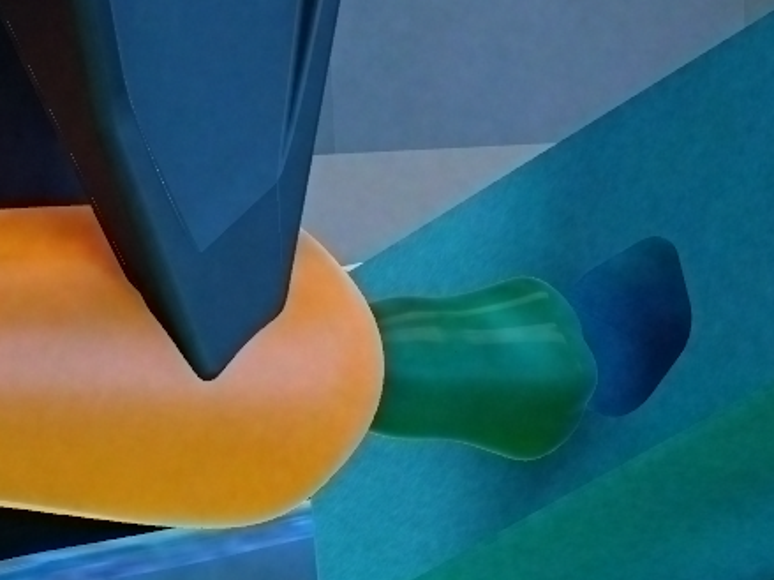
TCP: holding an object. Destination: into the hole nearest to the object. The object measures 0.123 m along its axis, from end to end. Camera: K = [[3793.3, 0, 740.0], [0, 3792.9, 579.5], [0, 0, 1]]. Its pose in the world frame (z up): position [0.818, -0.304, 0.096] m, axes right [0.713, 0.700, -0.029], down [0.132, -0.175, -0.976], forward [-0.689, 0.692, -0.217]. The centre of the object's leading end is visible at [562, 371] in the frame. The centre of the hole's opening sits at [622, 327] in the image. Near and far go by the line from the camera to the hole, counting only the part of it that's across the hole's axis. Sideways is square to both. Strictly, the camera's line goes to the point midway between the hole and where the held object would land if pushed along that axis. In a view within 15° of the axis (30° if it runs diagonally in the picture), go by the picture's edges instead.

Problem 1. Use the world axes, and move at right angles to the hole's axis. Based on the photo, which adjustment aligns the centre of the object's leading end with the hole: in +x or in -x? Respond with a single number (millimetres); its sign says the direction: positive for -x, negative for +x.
-1.2
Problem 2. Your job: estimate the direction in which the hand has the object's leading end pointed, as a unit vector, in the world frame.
[-0.06, 0.98, -0.17]
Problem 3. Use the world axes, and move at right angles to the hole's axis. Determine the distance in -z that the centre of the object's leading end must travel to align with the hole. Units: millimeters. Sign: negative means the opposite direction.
-5.8
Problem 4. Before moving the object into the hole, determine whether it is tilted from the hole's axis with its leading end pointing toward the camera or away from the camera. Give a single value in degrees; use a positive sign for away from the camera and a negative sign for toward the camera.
8
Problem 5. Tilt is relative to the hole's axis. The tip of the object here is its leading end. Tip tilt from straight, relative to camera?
8° away from the camera.
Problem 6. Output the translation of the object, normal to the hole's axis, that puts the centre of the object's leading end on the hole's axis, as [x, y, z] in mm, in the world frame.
[1.2, 3.1, 5.8]
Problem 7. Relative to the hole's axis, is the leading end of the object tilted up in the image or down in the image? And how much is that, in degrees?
17° up
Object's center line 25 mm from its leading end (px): [380, 364]
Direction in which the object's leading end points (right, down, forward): [0.65, -0.01, 0.76]
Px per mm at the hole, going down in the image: 10.0
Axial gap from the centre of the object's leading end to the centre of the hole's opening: 4.7 mm
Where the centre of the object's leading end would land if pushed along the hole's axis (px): [594, 387]
